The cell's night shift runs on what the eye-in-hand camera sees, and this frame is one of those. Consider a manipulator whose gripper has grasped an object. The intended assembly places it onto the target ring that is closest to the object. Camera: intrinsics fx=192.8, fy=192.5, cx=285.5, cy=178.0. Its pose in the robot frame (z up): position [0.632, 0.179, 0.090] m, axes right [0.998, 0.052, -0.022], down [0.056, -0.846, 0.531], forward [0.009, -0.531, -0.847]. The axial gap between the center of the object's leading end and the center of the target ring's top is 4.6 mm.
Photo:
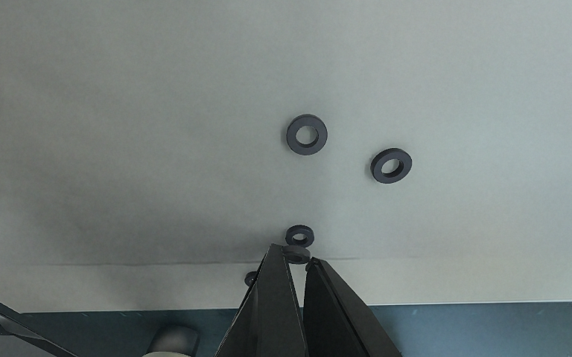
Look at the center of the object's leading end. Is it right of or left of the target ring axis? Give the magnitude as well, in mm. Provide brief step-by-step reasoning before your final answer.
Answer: Leading end at [295, 251], target ring at [299, 239]
Gap along the axis ≈ 4.6 mm
Pushed straight on, it lands at [294, 239]
Its miss has a component of 5.2 px left
Scale that way ≈ 3.09 px/mm
Offset = 5.2 / 3.09 = 1.7 mm
So: left, 1.7 mm
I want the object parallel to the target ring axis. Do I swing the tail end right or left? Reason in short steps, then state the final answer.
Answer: Leading end at [295, 251]
10 mm back along its center line: [291, 288]
If it were straight, that would be at [295, 284]
The difference has a component of 4.3 px left
At about 3.78 px/mm, that's 4.3 / 3.78 = 1.1 mm
Its tail end leans asin(1.1 / 10) = 6° that way, so its leading end points right
So: right
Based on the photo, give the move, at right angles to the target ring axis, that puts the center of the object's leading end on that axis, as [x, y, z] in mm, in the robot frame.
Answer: [1.7, 0.1, 0.0]
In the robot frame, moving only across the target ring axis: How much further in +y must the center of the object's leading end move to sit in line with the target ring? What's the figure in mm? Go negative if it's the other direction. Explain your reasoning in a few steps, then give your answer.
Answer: Move right ≈ 1.7 mm, along [0.99, 0.11, 0.00]
Move away from the camera ≈ 0.1 mm, along [0.11, -0.99, 0.00]
y: 1.7 × 0.11 + 0.1 × -0.99 = 0.1 mm
So: 0.1
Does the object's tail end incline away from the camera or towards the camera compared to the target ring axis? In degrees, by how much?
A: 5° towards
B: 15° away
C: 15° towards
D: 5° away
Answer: B
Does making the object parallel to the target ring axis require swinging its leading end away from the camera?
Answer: yes
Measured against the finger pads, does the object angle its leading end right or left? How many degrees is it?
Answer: Can't tell exactly from this view: probably between 15° left and 20° right. A closer look or another angle would help.
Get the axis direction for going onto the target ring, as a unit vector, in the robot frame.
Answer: [0.00, 0.00, -1.00]
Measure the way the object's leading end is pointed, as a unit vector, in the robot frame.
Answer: [0.08, 0.26, -0.96]
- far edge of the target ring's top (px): [300, 249]
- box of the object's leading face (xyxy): [279, 244, 310, 257]
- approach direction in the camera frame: [0.02, -0.53, 0.85]
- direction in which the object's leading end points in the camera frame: [0.12, -0.73, 0.67]
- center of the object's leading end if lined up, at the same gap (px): [300, 251]
